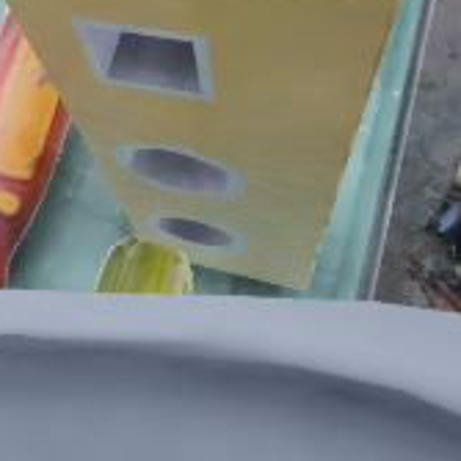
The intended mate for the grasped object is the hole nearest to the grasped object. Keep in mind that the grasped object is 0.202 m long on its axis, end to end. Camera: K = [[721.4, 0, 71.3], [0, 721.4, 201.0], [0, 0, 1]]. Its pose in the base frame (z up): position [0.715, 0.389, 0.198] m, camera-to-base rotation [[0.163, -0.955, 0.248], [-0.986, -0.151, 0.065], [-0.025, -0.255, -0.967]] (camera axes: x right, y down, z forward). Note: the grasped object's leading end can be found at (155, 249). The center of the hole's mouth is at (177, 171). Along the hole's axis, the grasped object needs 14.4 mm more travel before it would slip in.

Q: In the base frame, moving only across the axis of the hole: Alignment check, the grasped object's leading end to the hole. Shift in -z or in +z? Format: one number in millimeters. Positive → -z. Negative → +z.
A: -9.7
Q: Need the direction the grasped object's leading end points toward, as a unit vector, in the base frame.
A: [0.99, -0.15, -0.05]
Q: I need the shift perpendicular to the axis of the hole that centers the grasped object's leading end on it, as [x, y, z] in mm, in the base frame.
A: [0.0, 0.2, 9.7]
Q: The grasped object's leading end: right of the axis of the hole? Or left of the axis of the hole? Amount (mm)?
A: 0.1 mm left
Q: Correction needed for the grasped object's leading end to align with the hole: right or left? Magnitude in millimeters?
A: 0.1 mm right
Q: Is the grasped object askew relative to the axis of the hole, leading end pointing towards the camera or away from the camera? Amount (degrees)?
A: 3° away
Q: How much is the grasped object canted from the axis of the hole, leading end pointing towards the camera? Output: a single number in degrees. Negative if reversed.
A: -3
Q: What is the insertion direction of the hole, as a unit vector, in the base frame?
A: [0.99, -0.14, 0.00]
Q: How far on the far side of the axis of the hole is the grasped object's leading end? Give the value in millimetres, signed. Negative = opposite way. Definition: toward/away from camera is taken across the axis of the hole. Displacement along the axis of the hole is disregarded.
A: 9.7
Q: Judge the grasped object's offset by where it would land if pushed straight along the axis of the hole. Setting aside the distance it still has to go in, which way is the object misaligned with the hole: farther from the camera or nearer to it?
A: Farther
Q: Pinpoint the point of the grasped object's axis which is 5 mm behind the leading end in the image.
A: (148, 271)
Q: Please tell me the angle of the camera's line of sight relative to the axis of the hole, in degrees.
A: 72
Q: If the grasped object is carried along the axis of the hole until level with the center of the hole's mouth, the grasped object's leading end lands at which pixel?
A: (173, 185)
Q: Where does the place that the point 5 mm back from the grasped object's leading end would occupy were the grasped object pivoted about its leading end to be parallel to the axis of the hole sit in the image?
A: (148, 272)
